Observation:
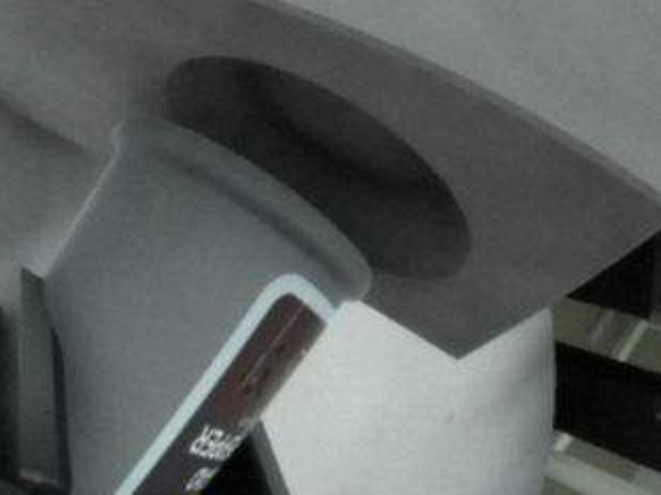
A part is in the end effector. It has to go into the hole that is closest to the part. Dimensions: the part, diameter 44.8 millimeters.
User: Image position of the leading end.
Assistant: (248, 200)
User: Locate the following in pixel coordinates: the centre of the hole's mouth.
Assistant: (310, 181)
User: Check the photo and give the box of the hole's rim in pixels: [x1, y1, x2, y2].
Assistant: [165, 56, 471, 279]
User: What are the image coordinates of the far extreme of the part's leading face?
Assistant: (239, 221)
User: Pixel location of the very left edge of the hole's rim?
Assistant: (165, 90)
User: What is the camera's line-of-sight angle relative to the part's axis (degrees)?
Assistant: 79.0
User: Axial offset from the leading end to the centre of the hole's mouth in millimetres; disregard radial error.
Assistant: 3 mm
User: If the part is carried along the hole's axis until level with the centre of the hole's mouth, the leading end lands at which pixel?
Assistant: (258, 183)
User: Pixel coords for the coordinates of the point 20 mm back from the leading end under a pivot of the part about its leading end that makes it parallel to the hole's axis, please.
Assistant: (174, 310)
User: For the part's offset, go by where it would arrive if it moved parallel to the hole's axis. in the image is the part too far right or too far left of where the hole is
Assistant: too far left
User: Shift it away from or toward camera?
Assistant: Toward
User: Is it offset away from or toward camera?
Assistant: Away
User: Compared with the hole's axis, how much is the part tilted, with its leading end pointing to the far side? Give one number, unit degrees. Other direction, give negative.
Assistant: -5.7
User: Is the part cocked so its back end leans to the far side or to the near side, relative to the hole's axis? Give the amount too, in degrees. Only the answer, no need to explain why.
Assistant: 5.7° to the far side
